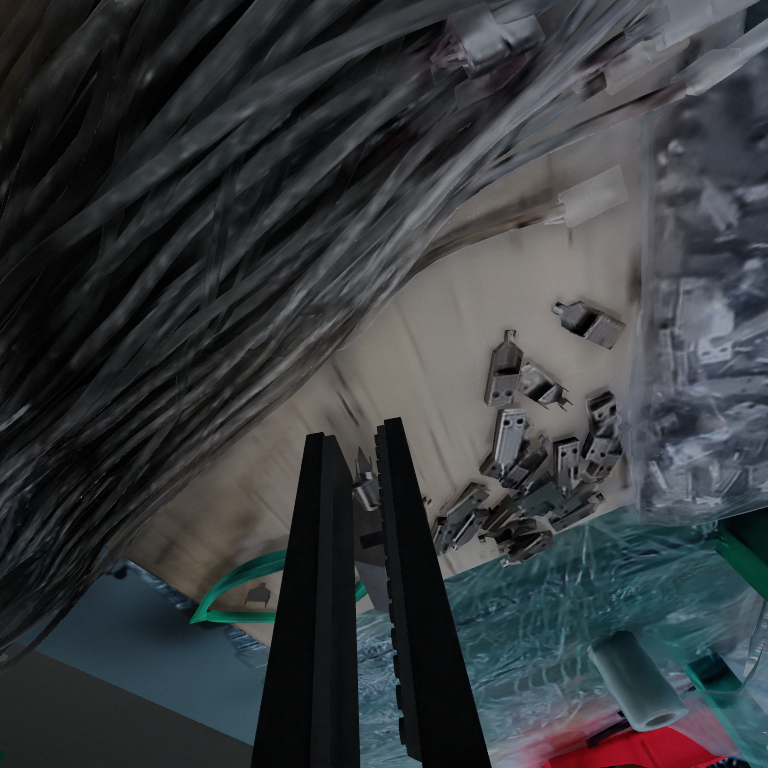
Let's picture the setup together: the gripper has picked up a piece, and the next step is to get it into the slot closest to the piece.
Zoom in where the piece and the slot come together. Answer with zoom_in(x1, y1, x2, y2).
zoom_in(270, 360, 500, 590)
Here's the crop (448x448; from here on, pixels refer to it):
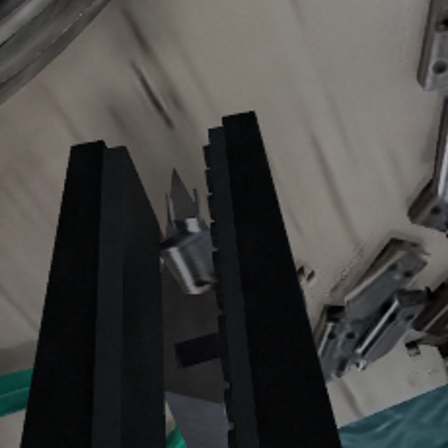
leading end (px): (217, 276)
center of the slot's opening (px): (209, 346)
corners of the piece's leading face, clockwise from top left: (183, 270), (249, 258), (253, 283), (186, 295)
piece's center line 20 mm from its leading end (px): (199, 239)
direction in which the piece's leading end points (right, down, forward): [0.14, 0.54, 0.83]
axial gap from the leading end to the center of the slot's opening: 0.012 m
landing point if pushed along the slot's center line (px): (230, 315)
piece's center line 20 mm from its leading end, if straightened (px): (193, 201)
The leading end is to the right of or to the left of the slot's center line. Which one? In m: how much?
right, 0.005 m
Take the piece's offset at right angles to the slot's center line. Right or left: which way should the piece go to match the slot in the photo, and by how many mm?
Left, 5 mm
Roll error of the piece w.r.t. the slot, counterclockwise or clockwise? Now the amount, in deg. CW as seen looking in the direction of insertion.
clockwise, 6°
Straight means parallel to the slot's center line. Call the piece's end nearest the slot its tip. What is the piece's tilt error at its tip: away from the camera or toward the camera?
The tip is off by 20° away from the camera.
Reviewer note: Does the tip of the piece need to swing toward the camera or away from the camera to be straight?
The tip needs to swing 20° toward the camera.
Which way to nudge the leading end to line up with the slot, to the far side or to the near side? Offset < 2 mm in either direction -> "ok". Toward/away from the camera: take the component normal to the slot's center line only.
near side
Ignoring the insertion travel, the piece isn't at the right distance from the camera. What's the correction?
Bring it closer to the camera.
